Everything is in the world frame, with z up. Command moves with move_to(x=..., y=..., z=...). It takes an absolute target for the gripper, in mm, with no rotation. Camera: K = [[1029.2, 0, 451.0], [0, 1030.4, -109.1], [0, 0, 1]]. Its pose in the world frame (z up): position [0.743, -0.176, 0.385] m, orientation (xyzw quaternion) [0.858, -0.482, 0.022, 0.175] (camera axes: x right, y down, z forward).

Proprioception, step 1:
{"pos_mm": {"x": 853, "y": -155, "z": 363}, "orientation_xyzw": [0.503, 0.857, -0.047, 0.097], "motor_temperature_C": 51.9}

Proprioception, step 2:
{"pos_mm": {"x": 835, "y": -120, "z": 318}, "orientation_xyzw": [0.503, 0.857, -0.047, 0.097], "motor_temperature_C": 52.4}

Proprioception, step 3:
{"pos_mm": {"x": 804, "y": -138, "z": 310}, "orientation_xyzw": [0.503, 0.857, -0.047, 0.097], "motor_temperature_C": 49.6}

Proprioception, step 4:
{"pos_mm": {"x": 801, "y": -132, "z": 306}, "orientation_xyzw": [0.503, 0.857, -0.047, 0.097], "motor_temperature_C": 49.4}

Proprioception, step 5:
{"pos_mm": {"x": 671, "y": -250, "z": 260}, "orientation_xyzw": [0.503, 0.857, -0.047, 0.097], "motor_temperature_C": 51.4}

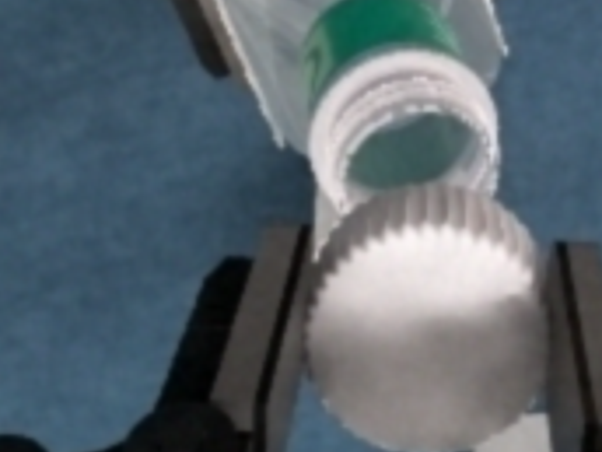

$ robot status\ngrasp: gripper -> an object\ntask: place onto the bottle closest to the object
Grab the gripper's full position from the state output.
{"x": 671, "y": -250, "z": 260}
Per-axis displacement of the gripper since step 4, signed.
{"x": -130, "y": -118, "z": -46}
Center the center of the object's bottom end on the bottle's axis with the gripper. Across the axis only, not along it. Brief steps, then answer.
Now at {"x": 671, "y": -250, "z": 260}
Move by {"x": 2, "y": -3, "z": 0}
x: 671 + 2 = 673
y: -250 - 3 = -253
z: 260 + 0 = 260
Final answer: move_to(x=673, y=-253, z=260)
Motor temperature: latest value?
51.4 C
